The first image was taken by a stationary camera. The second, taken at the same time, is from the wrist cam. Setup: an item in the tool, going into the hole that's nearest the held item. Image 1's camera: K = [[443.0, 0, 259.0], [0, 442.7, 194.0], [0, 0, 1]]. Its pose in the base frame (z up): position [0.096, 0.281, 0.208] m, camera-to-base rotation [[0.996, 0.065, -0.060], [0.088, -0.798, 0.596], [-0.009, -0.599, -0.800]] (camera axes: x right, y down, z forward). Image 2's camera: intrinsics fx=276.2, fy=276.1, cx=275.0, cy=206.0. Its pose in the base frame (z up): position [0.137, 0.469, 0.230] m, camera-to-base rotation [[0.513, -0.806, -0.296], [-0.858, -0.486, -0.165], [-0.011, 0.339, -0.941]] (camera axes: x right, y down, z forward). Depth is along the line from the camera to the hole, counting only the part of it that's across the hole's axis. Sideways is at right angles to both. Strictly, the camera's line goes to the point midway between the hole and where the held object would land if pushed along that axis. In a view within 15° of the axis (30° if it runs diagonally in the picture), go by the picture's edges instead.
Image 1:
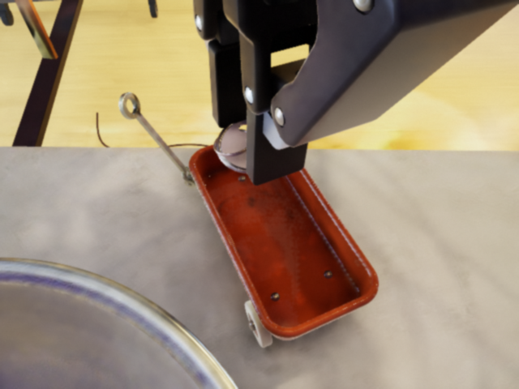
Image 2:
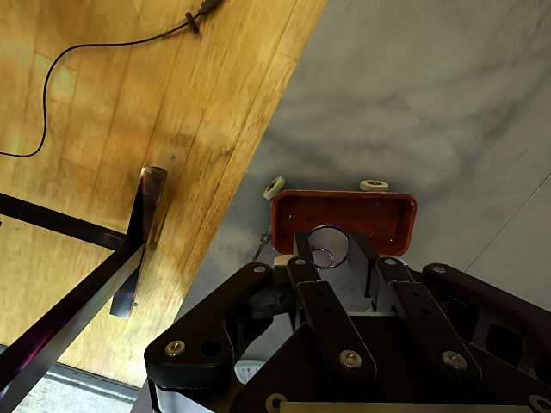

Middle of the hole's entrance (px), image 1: [274, 214]
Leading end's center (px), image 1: [253, 144]
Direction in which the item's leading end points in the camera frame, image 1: [0.04, 0.57, 0.82]
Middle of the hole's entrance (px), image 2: [342, 226]
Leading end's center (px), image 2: [324, 246]
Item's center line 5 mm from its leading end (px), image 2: [325, 250]
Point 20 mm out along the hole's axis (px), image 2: [349, 238]
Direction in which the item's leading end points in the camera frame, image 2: [0.00, -0.38, 0.93]
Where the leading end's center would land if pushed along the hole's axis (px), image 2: [318, 227]
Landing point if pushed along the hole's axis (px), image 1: [254, 187]

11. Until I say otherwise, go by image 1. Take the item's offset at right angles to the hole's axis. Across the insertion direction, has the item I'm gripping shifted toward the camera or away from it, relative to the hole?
It has shifted away from the camera.

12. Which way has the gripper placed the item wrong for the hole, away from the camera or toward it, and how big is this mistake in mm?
Away from the camera, 14.8 mm.

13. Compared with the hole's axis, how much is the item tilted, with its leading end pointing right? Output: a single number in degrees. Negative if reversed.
2
